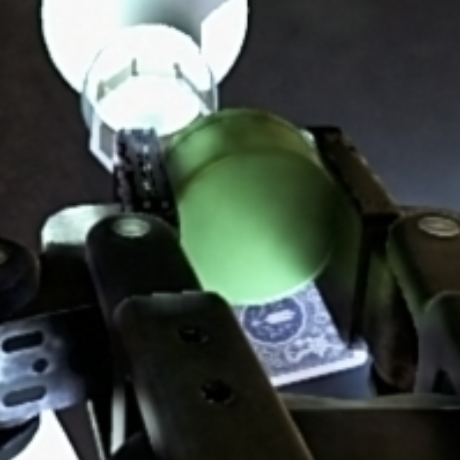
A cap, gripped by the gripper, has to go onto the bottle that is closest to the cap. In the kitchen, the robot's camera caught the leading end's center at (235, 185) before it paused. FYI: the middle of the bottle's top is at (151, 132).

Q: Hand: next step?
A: Tilt the cap's rear end 4.0° to the left, pivoting on its leading end. Shift the cap 12.8 mm to the left and 6.5 mm toward the viewer. Then guide it straight on.
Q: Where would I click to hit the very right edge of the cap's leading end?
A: (318, 171)
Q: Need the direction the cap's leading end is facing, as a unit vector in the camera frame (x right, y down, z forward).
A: [0.00, -0.37, 0.93]
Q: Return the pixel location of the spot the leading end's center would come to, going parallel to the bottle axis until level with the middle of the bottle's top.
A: (228, 154)
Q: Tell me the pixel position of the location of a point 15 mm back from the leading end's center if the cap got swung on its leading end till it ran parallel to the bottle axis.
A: (246, 231)
